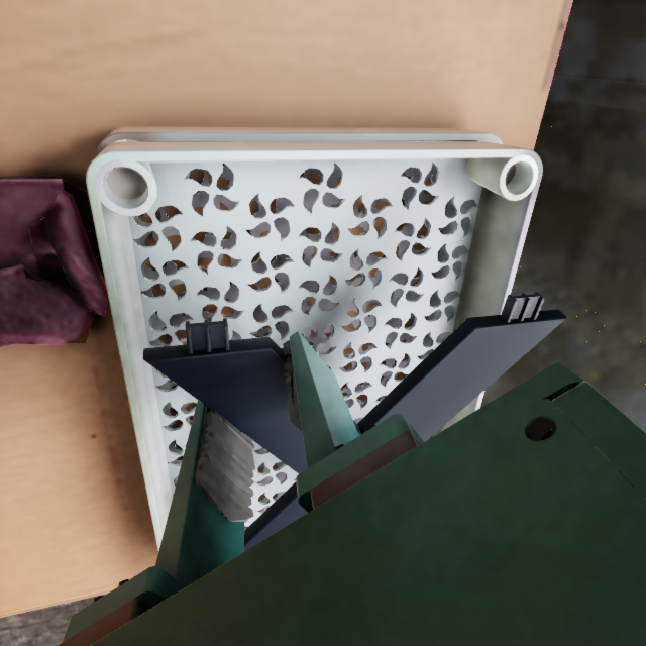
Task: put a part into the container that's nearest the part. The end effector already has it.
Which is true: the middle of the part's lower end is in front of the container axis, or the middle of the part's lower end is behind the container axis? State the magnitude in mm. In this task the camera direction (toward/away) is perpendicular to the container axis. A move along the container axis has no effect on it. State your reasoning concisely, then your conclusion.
Leading end at (349, 461), container at (326, 447)
Gap along the axis ≈ 23.5 mm
Pushed straight in, it lands at (333, 427)
Its miss has a component of 15.9 px toward the viewer
Scale that way ≈ 1.41 px/mm
Offset = 15.9 / 1.41 = 11.3 mm
Answer: 11.3 mm in front
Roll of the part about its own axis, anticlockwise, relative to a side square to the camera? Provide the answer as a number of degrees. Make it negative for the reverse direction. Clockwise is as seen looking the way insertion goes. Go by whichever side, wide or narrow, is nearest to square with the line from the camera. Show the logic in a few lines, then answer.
Across its leading end, its midline runs from (171, 491) to (500, 436)
Square to the camera, that would run from (186, 522) to (508, 403)
So it's rolled about 18° clockwise
Answer: -18
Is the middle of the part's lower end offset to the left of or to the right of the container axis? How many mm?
7.4 mm right
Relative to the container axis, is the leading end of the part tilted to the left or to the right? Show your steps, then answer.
Leading end at (349, 461)
10 mm back along its center line: (356, 480)
If it were straight, that would be at (357, 478)
The difference has a component of 1.7 px to the left
At about 2.31 px/mm, that's 1.7 / 2.31 = 0.7 mm
Its tail end leans asin(0.7 / 10) = 4° that way, so its leading end points to the right
Answer: Right
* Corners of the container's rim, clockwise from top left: (92, 160), (541, 156), (431, 575), (181, 644)
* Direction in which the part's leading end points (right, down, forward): [-0.25, -0.59, 0.77]
